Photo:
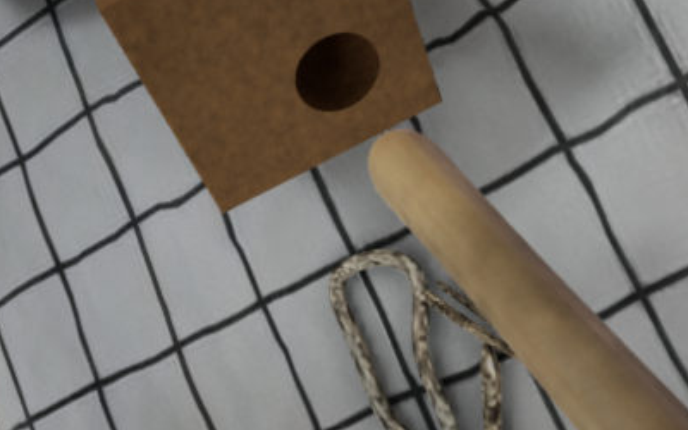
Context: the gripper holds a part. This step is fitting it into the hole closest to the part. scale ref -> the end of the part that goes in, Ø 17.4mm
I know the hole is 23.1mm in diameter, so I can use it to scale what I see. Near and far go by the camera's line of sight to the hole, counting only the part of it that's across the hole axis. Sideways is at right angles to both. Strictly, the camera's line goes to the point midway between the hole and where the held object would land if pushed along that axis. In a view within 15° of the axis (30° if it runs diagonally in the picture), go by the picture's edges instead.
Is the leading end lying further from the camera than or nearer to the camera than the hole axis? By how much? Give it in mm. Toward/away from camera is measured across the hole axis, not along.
Further, 6 mm

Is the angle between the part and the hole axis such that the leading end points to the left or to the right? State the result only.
Left

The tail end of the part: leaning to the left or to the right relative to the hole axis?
Right
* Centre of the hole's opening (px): (338, 73)
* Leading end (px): (392, 151)
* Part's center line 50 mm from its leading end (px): (507, 281)
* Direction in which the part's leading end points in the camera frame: [-0.39, -0.50, 0.77]
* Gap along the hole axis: 30 mm
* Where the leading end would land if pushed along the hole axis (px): (348, 87)
